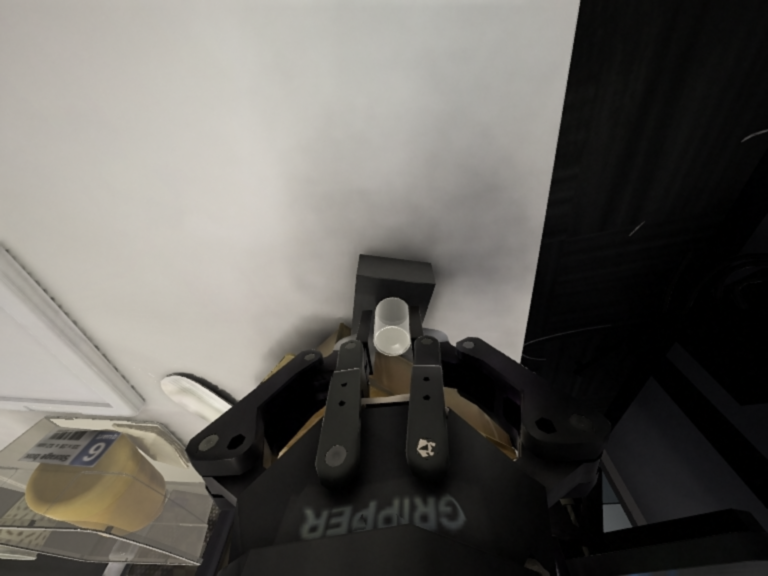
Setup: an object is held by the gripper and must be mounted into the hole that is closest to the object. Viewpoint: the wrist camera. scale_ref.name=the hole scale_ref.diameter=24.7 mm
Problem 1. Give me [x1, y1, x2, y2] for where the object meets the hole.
[330, 270, 440, 380]
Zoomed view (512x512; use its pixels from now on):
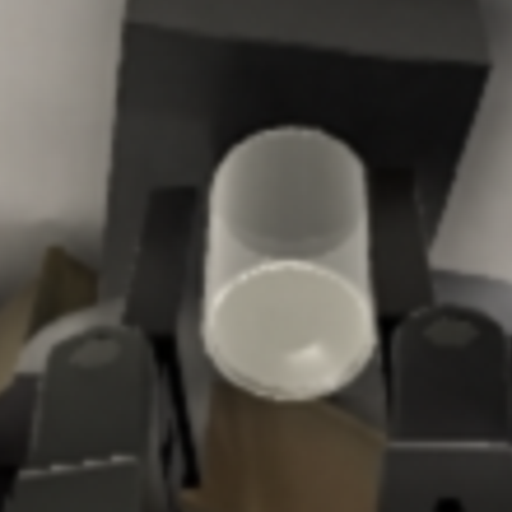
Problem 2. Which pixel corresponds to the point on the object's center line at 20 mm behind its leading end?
(290, 274)
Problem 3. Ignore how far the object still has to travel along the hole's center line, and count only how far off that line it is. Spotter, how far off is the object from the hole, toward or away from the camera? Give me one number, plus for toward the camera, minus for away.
+1.9 mm
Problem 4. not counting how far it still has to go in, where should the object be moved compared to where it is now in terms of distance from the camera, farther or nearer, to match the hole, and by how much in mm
farther, 1.9 mm
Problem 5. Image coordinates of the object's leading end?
(291, 198)
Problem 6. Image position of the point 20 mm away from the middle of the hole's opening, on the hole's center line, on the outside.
(293, 284)
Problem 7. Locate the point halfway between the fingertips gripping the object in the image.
(291, 243)
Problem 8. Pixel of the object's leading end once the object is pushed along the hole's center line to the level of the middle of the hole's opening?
(291, 176)
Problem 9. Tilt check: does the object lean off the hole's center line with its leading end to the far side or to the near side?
Far side
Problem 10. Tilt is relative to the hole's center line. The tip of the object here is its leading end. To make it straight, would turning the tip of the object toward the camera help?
Yes
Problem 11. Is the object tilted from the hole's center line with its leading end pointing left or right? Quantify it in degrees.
1.0° right
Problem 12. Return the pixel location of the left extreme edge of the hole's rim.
(211, 186)
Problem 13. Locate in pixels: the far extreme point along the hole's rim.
(292, 241)
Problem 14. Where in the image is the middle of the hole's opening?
(292, 185)
